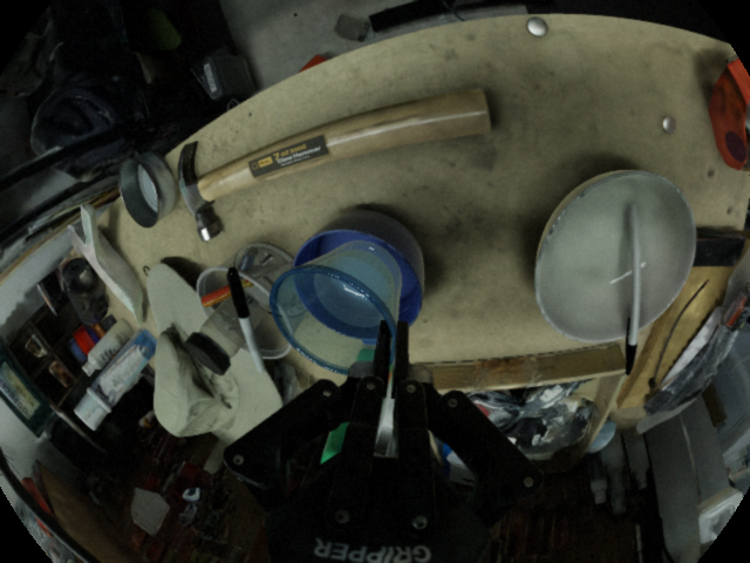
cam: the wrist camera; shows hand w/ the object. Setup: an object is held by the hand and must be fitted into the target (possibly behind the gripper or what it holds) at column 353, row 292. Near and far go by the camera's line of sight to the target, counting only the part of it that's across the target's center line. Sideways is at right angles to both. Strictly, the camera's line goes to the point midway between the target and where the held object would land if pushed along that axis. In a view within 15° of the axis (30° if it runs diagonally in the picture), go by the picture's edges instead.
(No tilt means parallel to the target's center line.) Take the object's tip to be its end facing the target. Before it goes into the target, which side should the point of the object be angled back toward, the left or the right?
It should be angled back toward the left.
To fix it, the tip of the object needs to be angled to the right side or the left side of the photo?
It needs to be angled to the left side.
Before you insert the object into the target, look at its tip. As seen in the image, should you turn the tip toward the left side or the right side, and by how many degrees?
The left side, 5 degrees
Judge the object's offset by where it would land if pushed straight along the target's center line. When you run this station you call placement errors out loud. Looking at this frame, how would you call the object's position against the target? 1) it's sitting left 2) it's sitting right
2
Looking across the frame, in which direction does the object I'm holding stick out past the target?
To the right.
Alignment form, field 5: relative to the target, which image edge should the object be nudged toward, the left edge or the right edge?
Left edge
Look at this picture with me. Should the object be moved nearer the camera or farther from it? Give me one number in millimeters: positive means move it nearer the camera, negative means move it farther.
-26 mm
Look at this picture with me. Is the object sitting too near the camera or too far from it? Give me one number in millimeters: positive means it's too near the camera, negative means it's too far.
+26 mm
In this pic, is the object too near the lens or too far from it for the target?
Too near
